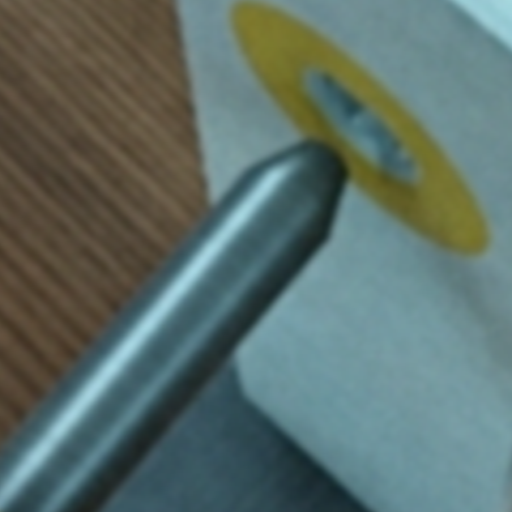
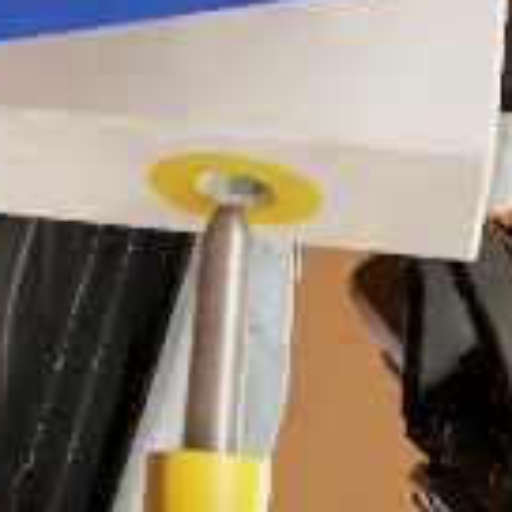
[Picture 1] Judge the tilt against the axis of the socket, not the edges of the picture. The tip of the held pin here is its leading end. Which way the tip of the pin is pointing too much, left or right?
It points too much to the left.
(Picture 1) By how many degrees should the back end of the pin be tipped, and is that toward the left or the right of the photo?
3°, toward the left.
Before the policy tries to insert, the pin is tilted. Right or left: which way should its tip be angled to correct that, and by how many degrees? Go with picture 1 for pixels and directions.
Right, 3 degrees
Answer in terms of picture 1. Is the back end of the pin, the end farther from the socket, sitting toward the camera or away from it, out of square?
Toward the camera
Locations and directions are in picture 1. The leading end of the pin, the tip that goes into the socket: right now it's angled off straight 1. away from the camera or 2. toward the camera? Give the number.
1
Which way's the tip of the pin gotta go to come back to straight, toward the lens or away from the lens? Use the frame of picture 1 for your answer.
Toward
